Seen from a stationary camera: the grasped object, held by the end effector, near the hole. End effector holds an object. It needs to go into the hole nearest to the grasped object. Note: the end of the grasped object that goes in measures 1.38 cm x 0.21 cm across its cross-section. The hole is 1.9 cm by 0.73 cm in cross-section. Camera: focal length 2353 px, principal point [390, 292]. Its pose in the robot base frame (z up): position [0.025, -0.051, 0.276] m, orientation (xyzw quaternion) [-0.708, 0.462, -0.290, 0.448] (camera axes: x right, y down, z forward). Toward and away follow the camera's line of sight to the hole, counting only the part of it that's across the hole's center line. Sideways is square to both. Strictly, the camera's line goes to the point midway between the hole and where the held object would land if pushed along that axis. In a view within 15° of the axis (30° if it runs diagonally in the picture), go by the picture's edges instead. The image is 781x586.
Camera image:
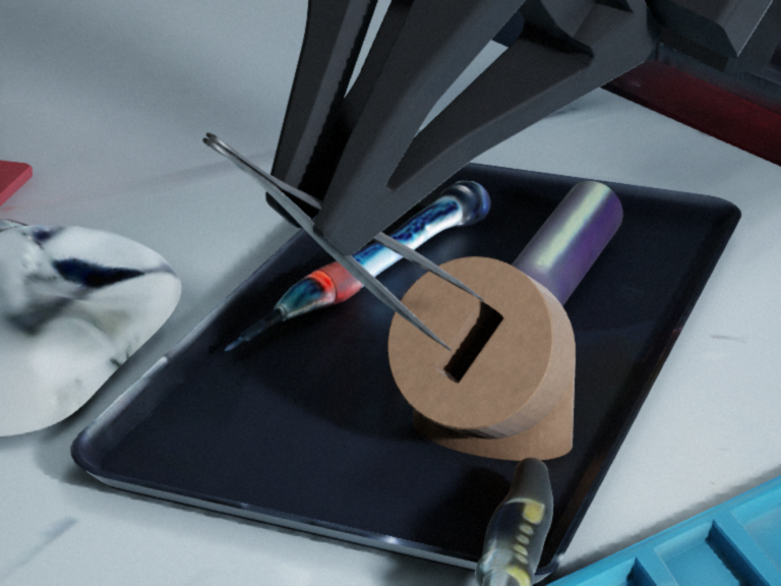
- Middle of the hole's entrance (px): [469, 342]
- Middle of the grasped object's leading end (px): [467, 325]
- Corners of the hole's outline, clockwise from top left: [480, 299], [504, 316], [457, 384], [433, 367]
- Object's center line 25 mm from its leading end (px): [429, 297]
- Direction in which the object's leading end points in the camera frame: [0.35, 0.25, 0.90]
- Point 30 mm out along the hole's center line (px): [426, 320]
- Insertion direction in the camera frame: [0.34, 0.18, 0.92]
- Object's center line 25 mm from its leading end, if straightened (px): [431, 305]
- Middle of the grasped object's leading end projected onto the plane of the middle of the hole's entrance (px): [483, 333]

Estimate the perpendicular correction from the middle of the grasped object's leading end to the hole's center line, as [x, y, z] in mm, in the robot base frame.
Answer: [-1.4, 2.9, -2.0]

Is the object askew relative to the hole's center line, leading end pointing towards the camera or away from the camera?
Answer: Towards

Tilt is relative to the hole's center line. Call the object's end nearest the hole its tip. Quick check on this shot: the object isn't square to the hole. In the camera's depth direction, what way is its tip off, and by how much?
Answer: Toward the camera, 3°

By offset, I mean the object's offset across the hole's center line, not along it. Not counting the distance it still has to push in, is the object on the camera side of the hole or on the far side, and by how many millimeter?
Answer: On the camera side, 2.1 mm.

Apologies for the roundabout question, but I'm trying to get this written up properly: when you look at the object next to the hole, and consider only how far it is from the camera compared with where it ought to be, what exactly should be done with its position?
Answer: Move it farther from the camera

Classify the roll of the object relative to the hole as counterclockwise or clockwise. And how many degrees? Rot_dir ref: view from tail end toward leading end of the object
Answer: 3° counterclockwise

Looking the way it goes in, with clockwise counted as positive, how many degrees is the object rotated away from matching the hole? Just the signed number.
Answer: -3

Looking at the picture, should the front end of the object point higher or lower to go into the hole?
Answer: higher

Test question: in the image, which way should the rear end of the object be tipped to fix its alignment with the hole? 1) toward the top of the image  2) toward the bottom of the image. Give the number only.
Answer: 2

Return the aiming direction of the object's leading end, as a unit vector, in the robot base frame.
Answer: [0.79, -0.03, -0.61]

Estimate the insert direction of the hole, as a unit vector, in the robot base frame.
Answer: [0.83, 0.00, -0.56]
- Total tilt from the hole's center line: 4°
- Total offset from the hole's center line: 3.8 mm
